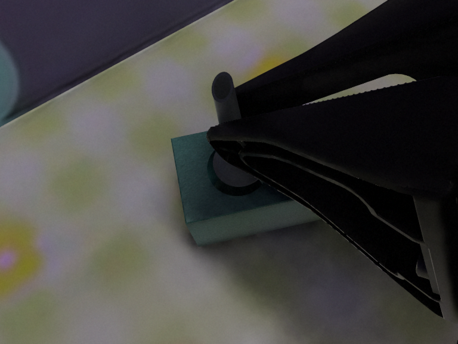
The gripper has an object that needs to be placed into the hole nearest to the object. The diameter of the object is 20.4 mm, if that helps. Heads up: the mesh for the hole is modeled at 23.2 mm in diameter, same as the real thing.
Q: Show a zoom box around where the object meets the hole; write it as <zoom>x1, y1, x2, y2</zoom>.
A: <zoom>160, 80, 320, 240</zoom>
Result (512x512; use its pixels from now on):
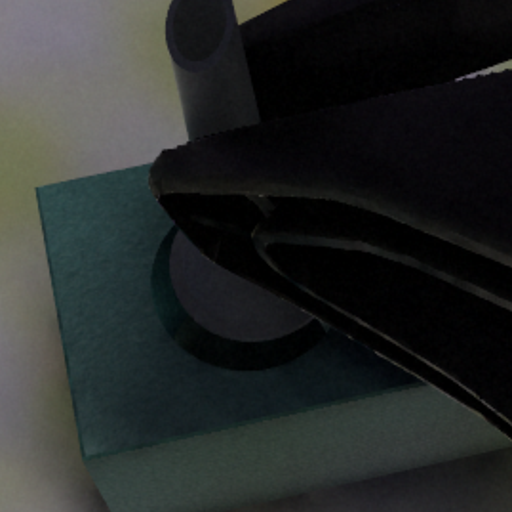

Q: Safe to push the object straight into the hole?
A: Not yet. Swing the object's upper end 5.2 deg to the right, pivoting on its lower end. Move the object 1 mm to the left and 1 mm toward the viewer. Then slide it straight in.
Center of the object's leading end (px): (255, 262)
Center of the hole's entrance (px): (247, 279)
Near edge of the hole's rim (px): (250, 371)
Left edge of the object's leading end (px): (170, 268)
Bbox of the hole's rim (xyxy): [151, 193, 343, 370]
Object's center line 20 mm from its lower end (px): (235, 177)
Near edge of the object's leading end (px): (258, 341)
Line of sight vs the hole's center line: 23.8 deg
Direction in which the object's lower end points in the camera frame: [0.13, 0.41, 0.90]
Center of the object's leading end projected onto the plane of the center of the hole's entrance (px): (255, 268)
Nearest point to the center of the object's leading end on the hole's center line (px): (247, 273)
